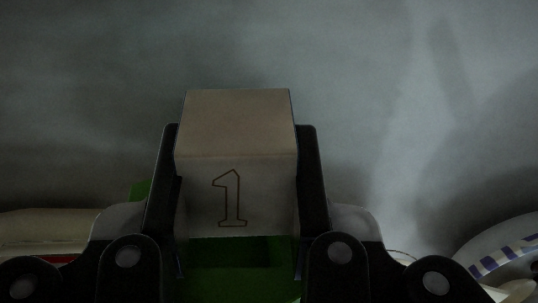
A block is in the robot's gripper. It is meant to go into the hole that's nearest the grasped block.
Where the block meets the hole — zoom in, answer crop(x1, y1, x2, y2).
crop(120, 43, 380, 303)
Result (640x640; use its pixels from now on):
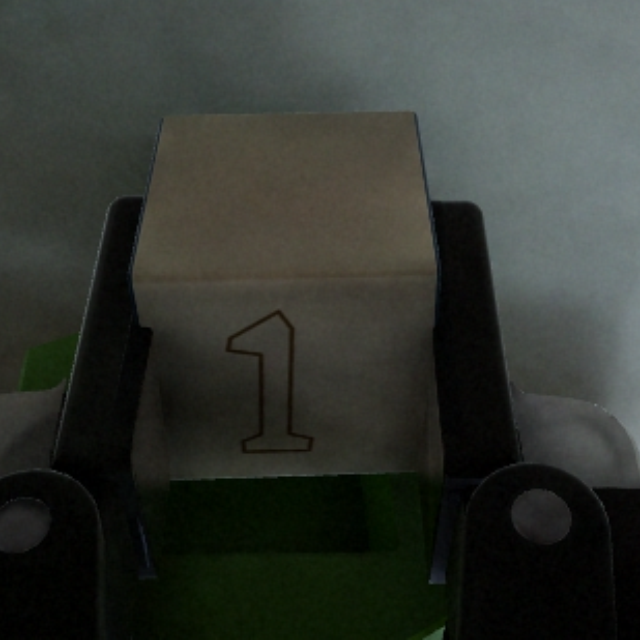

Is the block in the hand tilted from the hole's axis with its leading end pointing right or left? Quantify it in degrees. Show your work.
Leading end at [298, 384]
20 mm back along its center line: [291, 256]
If it were straight, that would be at [313, 256]
The difference has a component of 21.9 px left
At about 9.01 px/mm, that's 21.9 / 9.01 = 2.4 mm
Its rear end leans asin(2.4 / 20) = 7° that way, so its leading end points right
=> Right, 7°

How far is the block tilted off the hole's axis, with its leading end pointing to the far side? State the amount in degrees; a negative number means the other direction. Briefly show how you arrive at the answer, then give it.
Leading end at [298, 384]
20 mm back along its center line: [291, 256]
If it were straight, that would be at [313, 256]
The difference has a component of 1.7 px to the near side
At about 5.51 px/mm, that's 1.7 / 5.51 = 0.3 mm
Its rear end leans asin(0.3 / 20) = 1° that way, so its leading end points to the far side
=> 1

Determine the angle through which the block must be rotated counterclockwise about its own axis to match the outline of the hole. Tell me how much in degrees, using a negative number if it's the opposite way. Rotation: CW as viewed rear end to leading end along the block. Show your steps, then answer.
Across its leading end, its midline runs from [176, 387] to [419, 380]
Matched to the hole, that would run from [175, 393] to [419, 375]
So it's rolled about 3° clockwise
=> 3

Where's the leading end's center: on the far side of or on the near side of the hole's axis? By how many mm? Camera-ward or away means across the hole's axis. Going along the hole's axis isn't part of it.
Far side, 2.6 mm

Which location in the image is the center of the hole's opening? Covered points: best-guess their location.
[263, 450]

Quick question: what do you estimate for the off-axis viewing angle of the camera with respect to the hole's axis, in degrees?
42°

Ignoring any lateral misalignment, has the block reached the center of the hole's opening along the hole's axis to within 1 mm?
No

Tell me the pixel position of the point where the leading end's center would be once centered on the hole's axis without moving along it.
[267, 396]

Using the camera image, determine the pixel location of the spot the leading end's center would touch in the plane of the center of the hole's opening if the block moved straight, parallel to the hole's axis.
[292, 437]
